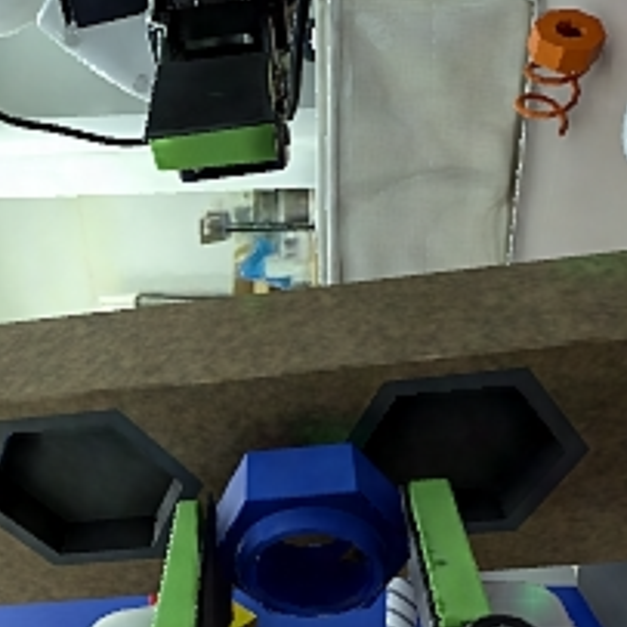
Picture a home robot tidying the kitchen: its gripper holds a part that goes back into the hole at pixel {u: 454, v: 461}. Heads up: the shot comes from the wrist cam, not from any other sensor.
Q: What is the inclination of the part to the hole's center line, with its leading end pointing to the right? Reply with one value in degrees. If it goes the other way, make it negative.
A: 0
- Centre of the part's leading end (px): (308, 508)
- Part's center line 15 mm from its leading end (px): (312, 571)
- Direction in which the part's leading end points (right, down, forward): [0.04, -0.57, 0.82]
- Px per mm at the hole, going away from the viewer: 3.4
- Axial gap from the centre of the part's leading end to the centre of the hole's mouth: 10.8 mm
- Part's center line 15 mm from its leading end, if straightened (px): (312, 571)
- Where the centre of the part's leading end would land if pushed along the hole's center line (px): (305, 468)
